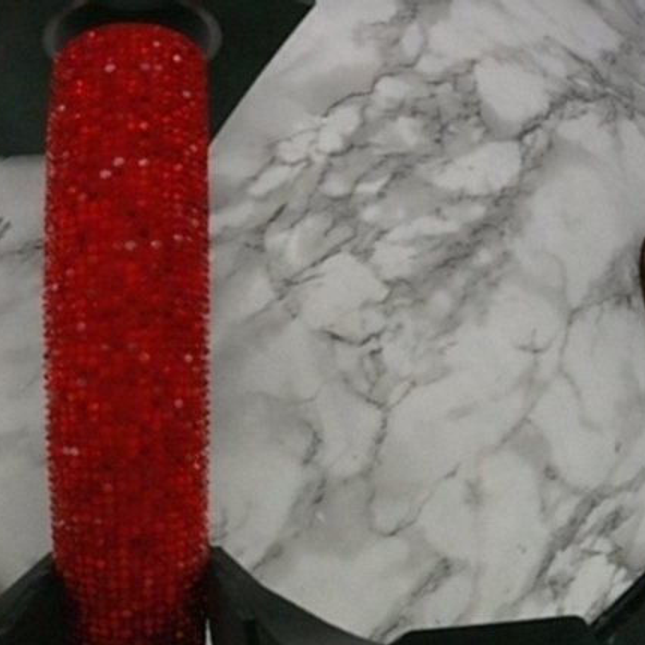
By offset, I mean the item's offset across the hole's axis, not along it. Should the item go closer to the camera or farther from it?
Farther
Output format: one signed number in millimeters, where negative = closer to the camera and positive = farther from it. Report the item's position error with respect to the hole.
-2
